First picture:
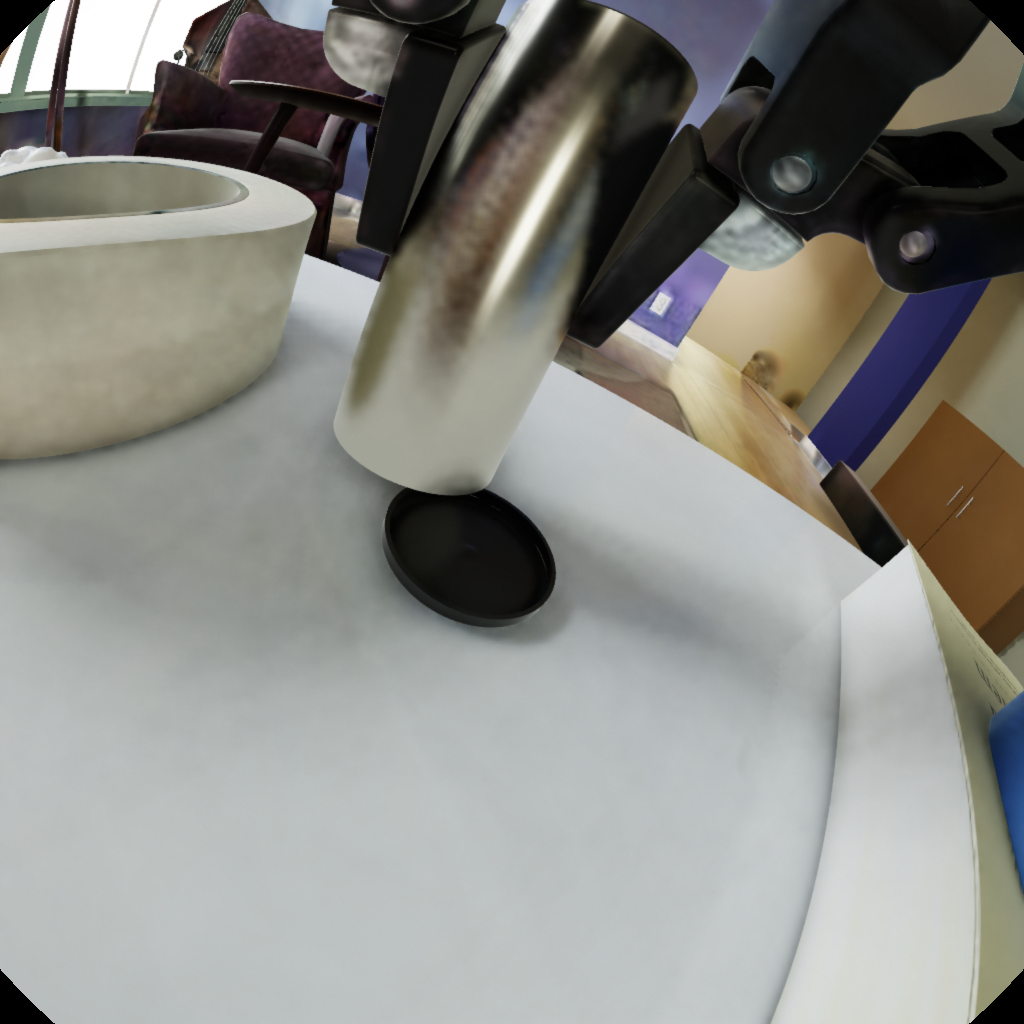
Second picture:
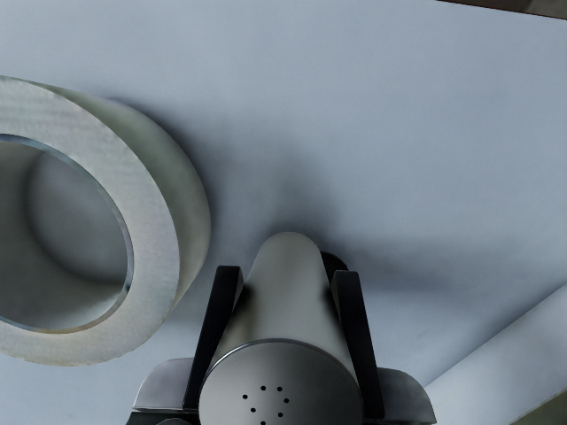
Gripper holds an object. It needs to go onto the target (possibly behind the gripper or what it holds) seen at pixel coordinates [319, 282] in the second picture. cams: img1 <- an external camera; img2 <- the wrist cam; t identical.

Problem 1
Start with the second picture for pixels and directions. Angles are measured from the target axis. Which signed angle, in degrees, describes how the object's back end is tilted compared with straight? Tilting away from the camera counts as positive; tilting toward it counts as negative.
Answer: -6°
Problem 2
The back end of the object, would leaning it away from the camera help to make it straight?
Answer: Yes
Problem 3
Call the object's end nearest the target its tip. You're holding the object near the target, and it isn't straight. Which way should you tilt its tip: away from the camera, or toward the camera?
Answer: toward
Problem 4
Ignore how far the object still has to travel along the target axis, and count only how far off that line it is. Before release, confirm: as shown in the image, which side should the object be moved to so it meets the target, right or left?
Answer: Right
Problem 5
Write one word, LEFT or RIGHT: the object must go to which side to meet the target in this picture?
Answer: RIGHT
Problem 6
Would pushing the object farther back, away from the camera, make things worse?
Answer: No
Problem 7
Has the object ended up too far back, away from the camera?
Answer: No
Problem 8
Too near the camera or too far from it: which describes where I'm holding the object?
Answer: Too near the camera.
